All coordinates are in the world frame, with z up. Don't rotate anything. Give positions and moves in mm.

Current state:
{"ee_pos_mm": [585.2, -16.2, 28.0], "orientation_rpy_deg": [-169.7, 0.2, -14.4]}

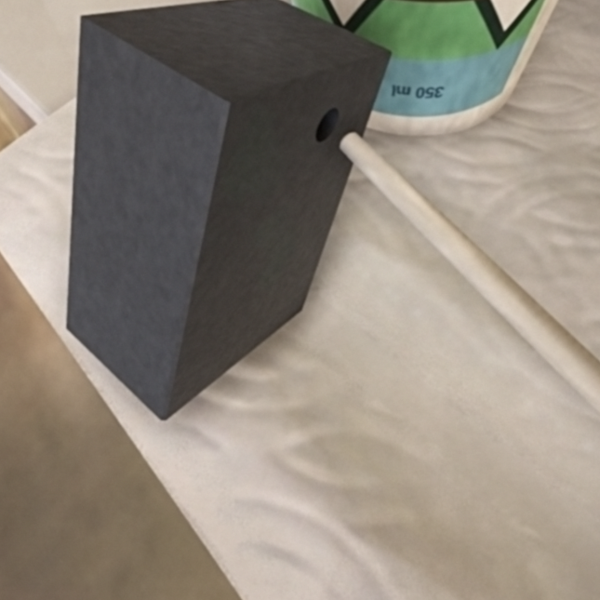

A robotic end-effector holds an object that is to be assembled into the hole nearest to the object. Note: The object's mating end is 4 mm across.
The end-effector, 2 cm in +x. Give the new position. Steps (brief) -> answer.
Now at [585.2, -16.2, 28.0]
Move by [20.0, 0.0, 0.0]
x: 585.2 + 20.0 = 605.2
y: -16.2 + 0.0 = -16.2
z: 28.0 + 0.0 = 28.0
Answer: [605.2, -16.2, 28.0]
